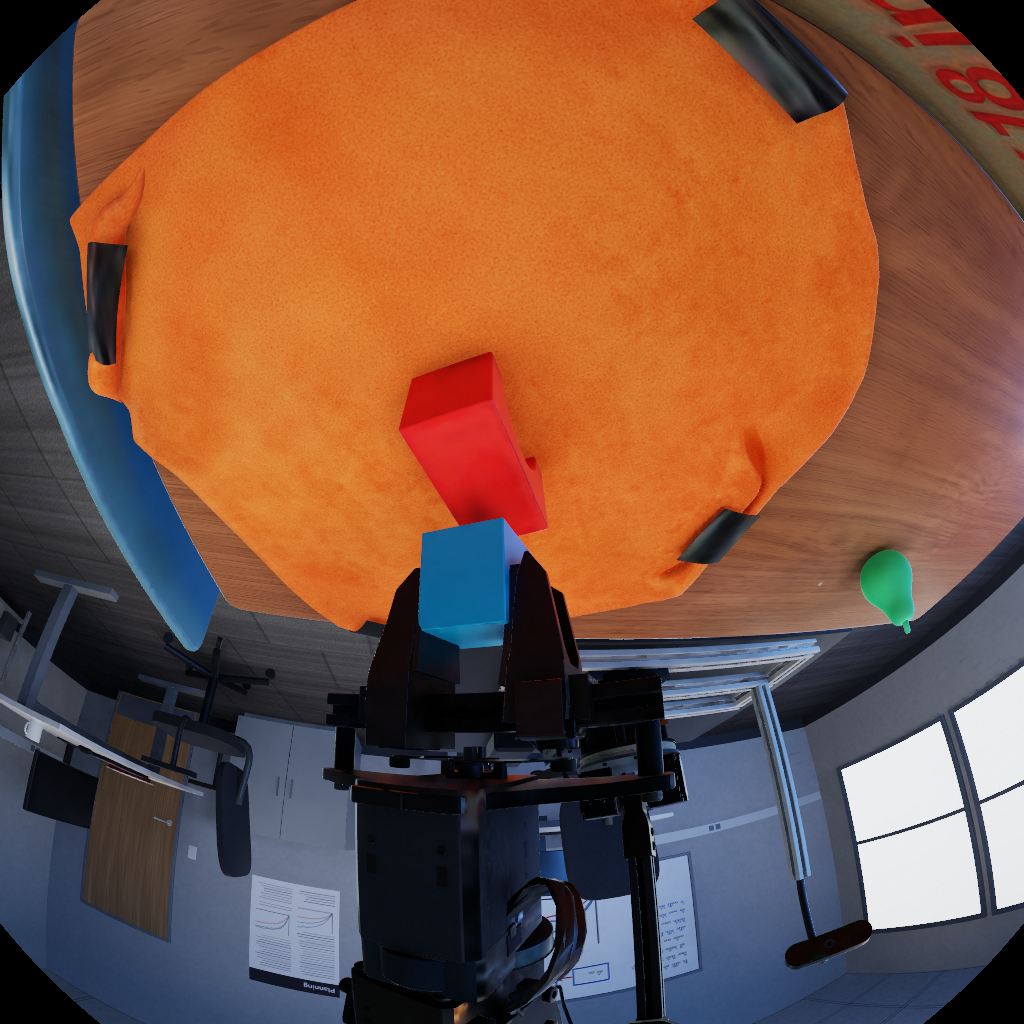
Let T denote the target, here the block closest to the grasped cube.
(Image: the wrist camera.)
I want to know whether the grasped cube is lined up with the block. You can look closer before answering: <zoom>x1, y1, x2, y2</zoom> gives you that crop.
<zoom>260, 290, 710, 740</zoom>
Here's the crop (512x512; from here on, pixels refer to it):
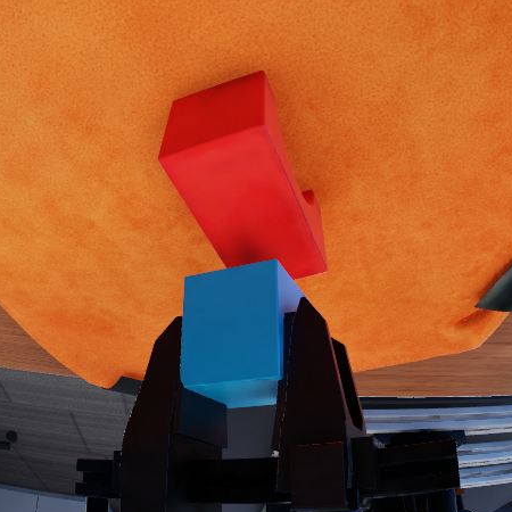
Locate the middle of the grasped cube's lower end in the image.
[249, 289]
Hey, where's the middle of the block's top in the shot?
[251, 222]
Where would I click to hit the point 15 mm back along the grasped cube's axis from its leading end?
[250, 341]
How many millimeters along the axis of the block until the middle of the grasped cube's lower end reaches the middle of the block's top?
15.0 mm
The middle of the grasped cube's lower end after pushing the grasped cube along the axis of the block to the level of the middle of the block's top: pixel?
[250, 249]
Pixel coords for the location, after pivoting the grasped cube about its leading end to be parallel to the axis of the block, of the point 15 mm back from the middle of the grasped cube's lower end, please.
[249, 335]
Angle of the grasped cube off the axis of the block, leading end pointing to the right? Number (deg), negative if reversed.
-1
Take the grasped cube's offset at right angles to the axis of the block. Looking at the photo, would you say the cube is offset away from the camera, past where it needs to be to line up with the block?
Yes
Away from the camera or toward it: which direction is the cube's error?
Away from the camera.
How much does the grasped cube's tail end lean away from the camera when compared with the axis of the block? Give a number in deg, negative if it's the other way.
15
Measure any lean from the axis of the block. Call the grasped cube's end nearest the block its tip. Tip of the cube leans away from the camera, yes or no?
No
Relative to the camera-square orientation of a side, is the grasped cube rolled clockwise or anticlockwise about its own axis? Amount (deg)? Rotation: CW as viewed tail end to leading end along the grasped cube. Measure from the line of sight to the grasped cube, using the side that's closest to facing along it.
anticlockwise, 22°
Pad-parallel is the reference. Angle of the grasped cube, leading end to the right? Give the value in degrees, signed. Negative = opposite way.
0
